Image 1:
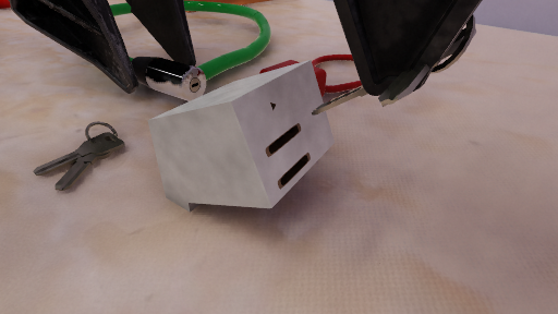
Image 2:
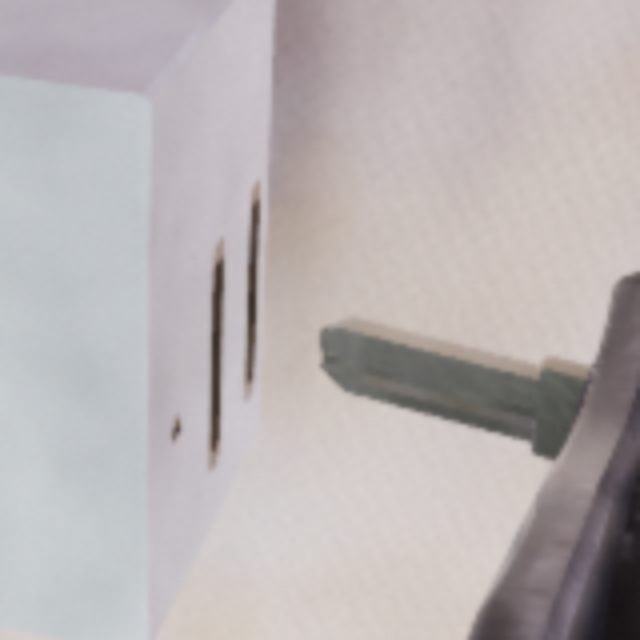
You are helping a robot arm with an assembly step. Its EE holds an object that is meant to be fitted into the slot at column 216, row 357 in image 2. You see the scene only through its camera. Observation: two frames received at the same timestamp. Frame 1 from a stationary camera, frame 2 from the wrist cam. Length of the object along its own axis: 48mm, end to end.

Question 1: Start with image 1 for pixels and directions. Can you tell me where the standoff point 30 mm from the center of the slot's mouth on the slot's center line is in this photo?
(372,129)
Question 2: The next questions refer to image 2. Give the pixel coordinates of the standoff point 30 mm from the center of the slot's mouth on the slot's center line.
(577,412)
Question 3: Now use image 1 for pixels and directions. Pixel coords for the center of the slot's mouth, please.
(284,138)
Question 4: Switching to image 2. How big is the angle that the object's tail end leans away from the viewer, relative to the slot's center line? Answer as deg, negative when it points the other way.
-12
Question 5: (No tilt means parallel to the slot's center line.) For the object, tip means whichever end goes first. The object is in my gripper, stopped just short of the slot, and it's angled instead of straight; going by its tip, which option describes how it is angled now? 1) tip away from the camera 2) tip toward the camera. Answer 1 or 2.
1
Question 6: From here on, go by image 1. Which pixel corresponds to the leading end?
(313,112)
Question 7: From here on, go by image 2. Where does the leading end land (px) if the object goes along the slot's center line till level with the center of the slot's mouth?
(198,327)
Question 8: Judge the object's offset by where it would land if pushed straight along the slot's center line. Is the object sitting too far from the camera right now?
No
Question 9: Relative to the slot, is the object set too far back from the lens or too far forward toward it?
Too far forward toward the lens, 8 mm.
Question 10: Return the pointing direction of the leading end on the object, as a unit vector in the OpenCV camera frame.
[-0.90, -0.18, 0.39]
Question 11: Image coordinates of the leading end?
(322,347)
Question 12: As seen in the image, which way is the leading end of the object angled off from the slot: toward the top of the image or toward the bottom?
top
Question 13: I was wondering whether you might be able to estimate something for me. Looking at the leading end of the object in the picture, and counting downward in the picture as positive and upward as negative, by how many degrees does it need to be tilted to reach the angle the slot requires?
+6°
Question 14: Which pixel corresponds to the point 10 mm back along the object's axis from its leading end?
(440,378)
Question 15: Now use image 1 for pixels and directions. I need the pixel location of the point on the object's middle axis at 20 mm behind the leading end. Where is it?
(369,87)
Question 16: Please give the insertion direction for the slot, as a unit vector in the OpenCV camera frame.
[-0.78, 0.05, 0.62]
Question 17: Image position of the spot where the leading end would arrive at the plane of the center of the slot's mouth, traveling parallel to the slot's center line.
(288,116)
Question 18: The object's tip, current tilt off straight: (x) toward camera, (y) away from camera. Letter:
y
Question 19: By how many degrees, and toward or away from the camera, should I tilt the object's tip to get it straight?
4 degrees, toward the camera.
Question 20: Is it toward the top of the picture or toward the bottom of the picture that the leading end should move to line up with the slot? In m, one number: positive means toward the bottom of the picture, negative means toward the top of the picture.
0.007
